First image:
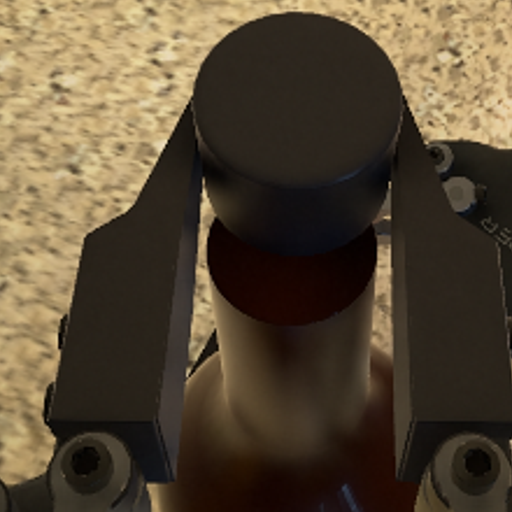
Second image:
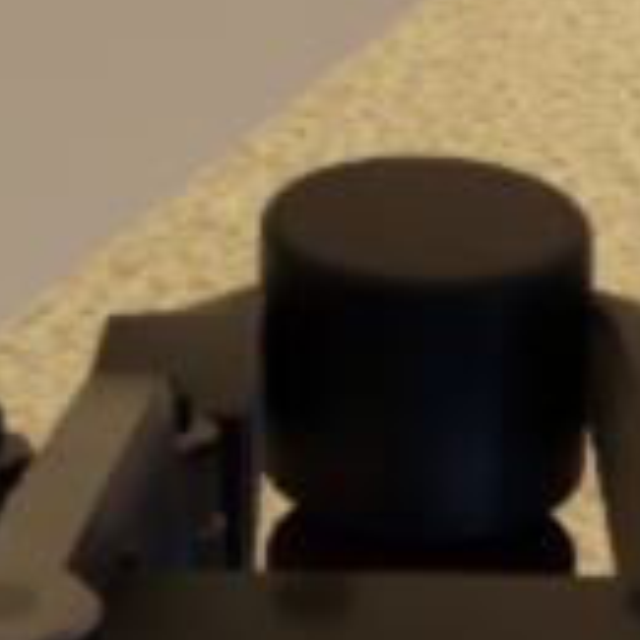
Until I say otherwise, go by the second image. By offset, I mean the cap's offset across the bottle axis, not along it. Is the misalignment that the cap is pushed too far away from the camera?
Yes

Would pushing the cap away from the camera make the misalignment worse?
Yes

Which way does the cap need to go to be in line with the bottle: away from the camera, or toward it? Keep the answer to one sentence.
It needs to go toward the camera.

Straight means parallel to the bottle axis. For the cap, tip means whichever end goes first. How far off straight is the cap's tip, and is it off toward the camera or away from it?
5°, away from the camera

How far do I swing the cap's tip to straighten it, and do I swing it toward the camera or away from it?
5°, toward the camera

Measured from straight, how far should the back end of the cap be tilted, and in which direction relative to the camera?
5°, away from the camera
